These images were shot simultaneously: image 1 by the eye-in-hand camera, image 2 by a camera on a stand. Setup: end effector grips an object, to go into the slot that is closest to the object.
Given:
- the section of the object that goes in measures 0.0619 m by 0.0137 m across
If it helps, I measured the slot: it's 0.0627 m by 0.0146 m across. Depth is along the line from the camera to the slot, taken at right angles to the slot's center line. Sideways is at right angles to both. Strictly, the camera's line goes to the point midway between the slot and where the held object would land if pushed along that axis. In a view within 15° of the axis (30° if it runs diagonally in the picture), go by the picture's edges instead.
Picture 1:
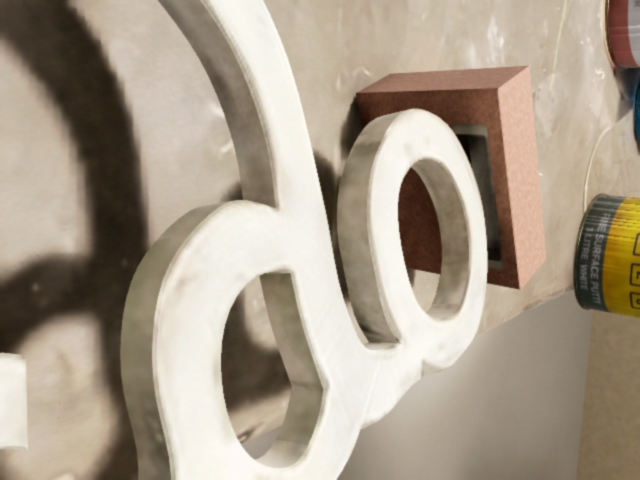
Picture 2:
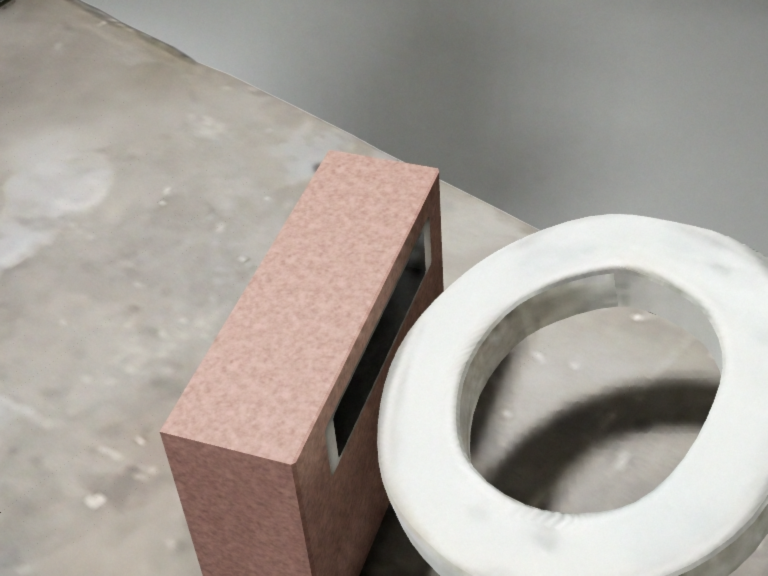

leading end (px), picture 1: (465, 193)
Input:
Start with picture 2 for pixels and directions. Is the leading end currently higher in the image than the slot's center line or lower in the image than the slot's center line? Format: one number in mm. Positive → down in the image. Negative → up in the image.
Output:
6.2
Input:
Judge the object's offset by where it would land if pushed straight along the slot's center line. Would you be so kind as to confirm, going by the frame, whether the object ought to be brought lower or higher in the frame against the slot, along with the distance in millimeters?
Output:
Higher, 6.2 mm
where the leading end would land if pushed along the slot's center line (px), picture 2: (375, 363)
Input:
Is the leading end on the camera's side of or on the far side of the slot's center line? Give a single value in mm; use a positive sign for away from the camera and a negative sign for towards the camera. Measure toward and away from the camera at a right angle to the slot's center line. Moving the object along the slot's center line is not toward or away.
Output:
-2.3
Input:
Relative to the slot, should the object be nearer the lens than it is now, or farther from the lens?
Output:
Farther
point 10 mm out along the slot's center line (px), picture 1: (468, 209)
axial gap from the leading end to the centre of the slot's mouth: 6.5 mm
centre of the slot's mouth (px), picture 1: (478, 199)
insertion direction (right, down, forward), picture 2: [-0.94, -0.19, 0.28]
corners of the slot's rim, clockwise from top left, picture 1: (454, 134), (485, 134), (501, 261), (472, 257)
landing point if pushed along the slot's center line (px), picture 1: (472, 187)
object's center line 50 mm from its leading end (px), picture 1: (414, 238)
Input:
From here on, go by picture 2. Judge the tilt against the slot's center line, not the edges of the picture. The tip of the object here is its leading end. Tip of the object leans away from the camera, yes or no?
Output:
Yes
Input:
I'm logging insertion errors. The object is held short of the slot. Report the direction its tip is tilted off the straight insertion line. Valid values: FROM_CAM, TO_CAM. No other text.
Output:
FROM_CAM
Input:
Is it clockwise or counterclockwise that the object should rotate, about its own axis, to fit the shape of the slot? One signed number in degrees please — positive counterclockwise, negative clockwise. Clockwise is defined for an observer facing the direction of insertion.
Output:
-10
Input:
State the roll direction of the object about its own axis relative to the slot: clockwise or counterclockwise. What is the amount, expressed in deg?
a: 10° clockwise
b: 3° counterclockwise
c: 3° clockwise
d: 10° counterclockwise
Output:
d
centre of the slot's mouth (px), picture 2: (383, 338)
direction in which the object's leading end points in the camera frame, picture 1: [0.56, -0.40, 0.72]
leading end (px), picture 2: (401, 368)
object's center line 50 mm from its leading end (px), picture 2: (610, 417)
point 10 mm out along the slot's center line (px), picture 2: (423, 346)
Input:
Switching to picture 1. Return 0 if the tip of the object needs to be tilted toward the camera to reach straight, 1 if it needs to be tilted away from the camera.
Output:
0
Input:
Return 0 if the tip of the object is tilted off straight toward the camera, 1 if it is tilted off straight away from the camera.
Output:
1
